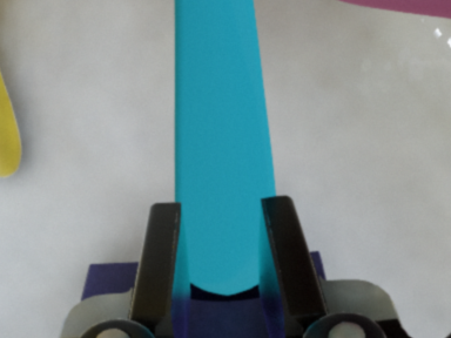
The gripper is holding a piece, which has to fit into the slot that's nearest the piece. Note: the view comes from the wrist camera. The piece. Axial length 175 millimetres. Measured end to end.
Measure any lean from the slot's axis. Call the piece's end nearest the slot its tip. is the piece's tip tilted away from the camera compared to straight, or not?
no
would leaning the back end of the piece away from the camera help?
no
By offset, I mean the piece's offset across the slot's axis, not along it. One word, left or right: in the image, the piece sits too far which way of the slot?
left
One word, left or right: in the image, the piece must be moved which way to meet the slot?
right
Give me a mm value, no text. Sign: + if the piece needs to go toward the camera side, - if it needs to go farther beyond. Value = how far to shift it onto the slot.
-2.7
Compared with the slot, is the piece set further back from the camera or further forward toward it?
Further forward
